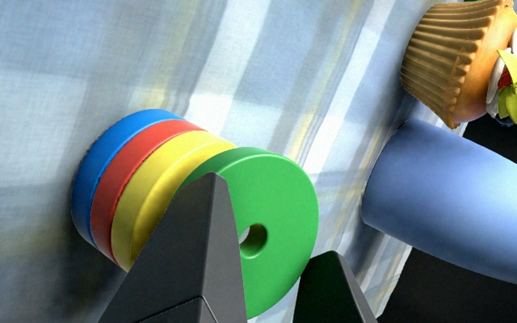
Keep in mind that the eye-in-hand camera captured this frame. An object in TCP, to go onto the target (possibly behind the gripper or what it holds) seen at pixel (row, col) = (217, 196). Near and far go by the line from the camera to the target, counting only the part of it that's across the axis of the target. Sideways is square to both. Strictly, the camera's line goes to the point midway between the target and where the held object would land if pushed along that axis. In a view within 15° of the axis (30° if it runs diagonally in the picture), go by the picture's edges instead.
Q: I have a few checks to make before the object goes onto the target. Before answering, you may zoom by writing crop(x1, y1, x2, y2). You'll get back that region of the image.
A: crop(60, 20, 350, 310)
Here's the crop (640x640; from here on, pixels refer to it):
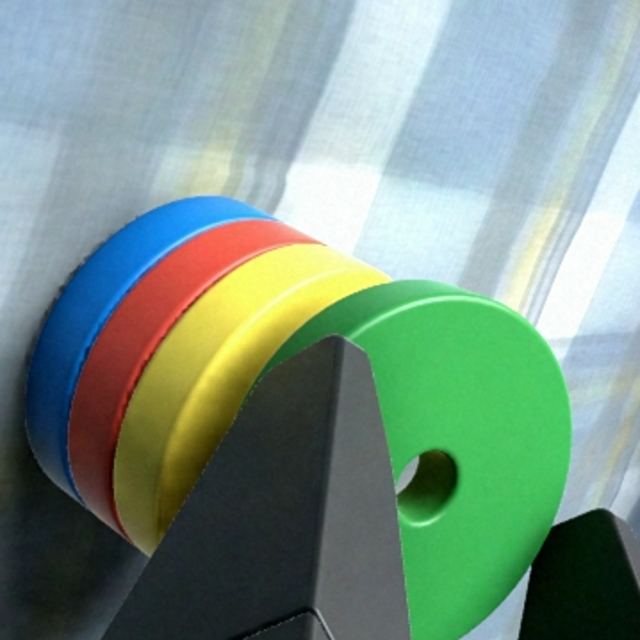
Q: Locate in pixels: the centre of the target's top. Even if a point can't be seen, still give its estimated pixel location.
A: (301, 434)
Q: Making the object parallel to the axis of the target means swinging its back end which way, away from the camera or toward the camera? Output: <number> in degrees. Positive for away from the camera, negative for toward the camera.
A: +21
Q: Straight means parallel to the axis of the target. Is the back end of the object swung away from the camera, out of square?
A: No
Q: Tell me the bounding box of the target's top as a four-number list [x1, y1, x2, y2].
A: [157, 266, 418, 595]
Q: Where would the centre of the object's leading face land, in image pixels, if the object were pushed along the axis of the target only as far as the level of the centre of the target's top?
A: (310, 415)
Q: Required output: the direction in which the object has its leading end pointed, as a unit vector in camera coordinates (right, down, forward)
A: [-0.59, -0.24, 0.77]
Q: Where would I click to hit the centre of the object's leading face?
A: (387, 463)
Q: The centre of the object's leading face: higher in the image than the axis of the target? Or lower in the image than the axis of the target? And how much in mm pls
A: Higher, 2.5 mm
